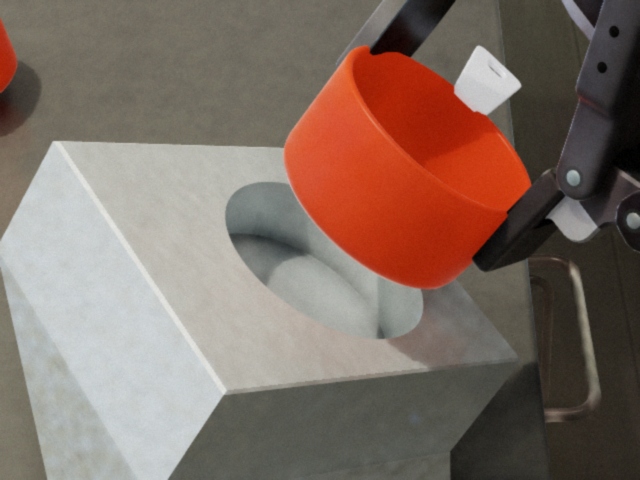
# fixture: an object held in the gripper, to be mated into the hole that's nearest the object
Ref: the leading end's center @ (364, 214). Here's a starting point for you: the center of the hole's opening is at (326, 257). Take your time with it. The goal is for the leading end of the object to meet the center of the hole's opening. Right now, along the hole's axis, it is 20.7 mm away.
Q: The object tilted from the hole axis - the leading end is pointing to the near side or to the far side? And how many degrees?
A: 3° to the near side
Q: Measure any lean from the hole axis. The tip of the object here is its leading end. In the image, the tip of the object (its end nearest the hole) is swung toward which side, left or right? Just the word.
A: left
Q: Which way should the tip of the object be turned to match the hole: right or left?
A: Right
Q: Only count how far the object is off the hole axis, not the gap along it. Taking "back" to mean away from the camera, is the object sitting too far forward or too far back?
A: too far forward
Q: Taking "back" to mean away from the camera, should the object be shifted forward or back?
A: back
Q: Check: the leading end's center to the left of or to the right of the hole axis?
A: right
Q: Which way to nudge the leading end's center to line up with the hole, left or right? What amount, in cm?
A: 0.23 cm left
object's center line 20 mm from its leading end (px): (410, 163)
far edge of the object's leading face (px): (387, 179)
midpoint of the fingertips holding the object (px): (419, 172)
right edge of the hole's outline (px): (419, 320)
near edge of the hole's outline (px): (292, 307)
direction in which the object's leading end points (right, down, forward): [-0.59, 0.67, 0.45]
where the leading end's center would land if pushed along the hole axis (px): (327, 269)
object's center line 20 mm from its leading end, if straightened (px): (402, 158)
